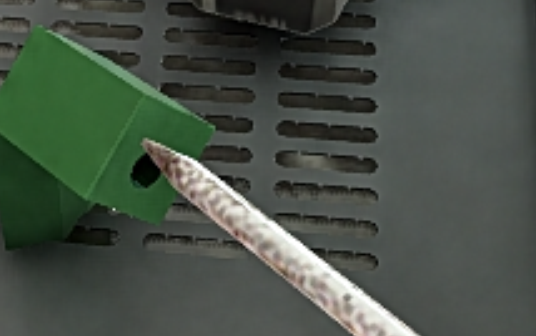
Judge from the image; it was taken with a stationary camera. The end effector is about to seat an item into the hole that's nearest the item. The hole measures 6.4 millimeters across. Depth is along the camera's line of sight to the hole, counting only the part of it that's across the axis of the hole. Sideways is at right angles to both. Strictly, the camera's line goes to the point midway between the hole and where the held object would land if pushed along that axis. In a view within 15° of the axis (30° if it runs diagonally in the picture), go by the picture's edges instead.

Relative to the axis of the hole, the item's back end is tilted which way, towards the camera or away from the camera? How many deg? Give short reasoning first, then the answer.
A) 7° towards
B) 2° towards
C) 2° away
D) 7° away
Leading end at (144, 141)
30 mm back along its center line: (289, 258)
If it were straight, that would be at (294, 244)
The difference has a component of 4.3 px away from the camera
At about 4.33 px/mm, that's 4.3 / 4.33 = 1.0 mm
Its back end leans asin(1.0 / 30) = 2° that way, so its leading end points towards the camera
Answer: C
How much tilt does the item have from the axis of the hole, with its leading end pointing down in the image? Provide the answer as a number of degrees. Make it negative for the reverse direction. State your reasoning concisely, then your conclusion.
Leading end at (144, 141)
30 mm back along its center line: (289, 258)
If it were straight, that would be at (294, 244)
The difference has a component of 14.5 px down in the image
At about 7.84 px/mm, that's 14.5 / 7.84 = 1.8 mm
Its back end leans asin(1.8 / 30) = 3° that way, so its leading end points up in the image
Answer: -3
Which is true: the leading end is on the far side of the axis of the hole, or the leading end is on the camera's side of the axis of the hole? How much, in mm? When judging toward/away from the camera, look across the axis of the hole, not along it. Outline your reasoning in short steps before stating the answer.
Leading end at (144, 141), hole at (147, 169)
Gap along the axis ≈ 4.2 mm
Pushed straight in, it lands at (126, 129)
Its miss has a component of 40.3 px towards the camera
Scale that way ≈ 4.37 px/mm
Offset = 40.3 / 4.37 = 9.2 mm
Answer: camera's side, 9.2 mm
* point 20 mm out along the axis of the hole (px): (238, 234)
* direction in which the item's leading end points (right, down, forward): [-0.53, -0.47, 0.70]
